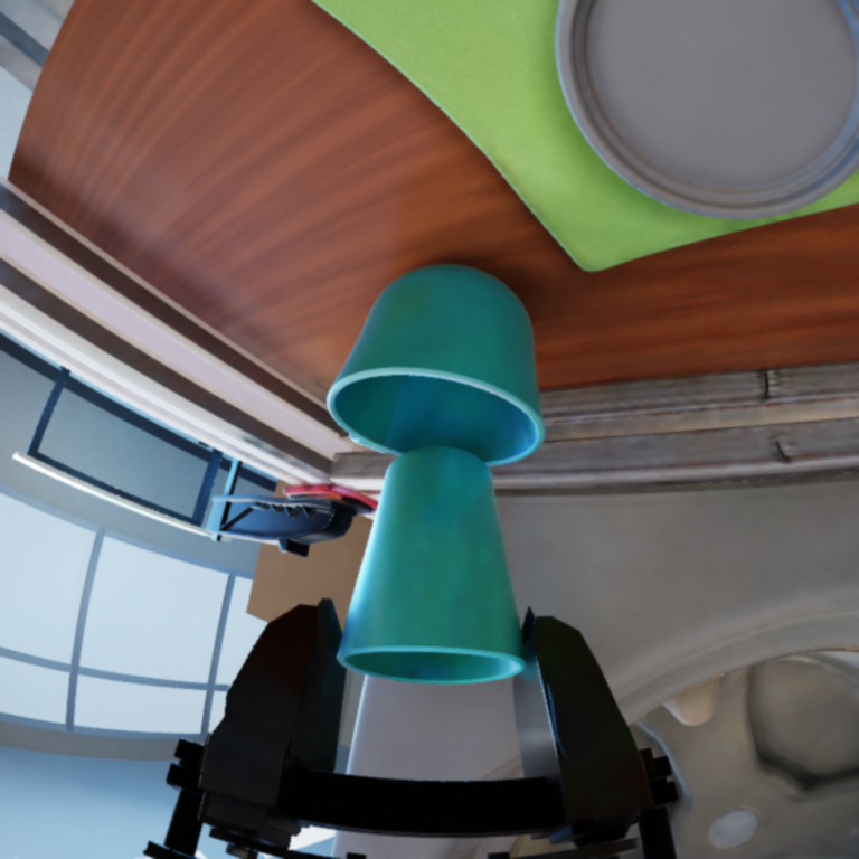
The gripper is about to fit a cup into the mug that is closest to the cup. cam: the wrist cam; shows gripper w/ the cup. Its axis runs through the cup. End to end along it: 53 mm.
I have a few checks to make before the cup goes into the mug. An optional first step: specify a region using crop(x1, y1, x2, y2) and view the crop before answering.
crop(270, 300, 750, 780)
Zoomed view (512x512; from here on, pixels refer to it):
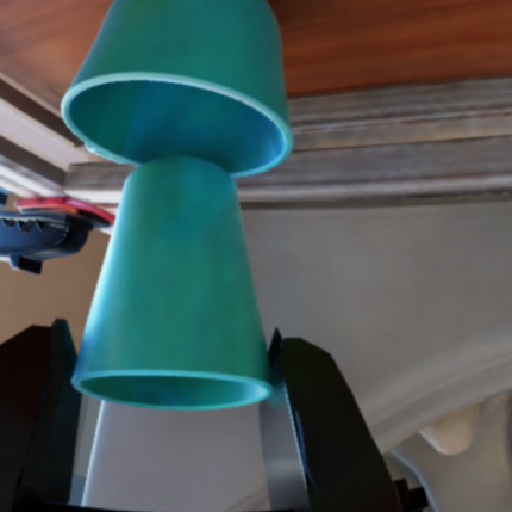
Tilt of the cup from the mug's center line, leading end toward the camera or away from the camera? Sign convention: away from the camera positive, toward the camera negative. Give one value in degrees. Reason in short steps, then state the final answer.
If it were straight, the cup would be seen about 74° from end-on
It's seen about 54° from end-on
Its tail end leans 74 - 54 = 20° toward the camera, so its leading end points away from the camera
Answer: 20
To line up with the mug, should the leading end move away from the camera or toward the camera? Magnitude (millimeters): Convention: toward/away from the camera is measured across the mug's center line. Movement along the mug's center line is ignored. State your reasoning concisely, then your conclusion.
Leading end at (180, 190), mug at (174, 138)
Gap along the axis ≈ 9.7 mm
Pushed straight in, it lands at (186, 156)
Its miss has a component of 16.0 px away from the camera
Scale that way ≈ 1.42 px/mm
Offset = 16.0 / 1.42 = 11.3 mm
Answer: 11.3 mm toward
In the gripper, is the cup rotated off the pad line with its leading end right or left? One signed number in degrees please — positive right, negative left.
1
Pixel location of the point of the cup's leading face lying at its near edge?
(185, 154)
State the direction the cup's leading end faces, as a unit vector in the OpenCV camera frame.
[0.04, -0.74, 0.67]
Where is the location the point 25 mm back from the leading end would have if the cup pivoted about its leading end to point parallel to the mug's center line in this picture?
(164, 284)
